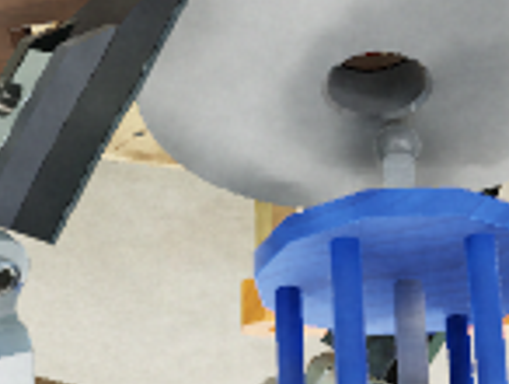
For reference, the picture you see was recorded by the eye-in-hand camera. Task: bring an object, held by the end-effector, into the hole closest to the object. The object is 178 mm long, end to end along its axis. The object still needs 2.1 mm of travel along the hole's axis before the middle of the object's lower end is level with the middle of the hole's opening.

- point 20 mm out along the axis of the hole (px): (387, 175)

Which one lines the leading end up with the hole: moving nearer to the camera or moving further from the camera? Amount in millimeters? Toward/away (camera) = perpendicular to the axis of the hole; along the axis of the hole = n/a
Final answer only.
9.4 mm nearer

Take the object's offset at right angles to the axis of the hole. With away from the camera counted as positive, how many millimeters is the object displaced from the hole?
9.4 mm
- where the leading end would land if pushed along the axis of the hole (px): (394, 119)
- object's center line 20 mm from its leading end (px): (402, 221)
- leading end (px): (395, 128)

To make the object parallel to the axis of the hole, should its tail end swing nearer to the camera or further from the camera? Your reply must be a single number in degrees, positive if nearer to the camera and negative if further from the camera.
6
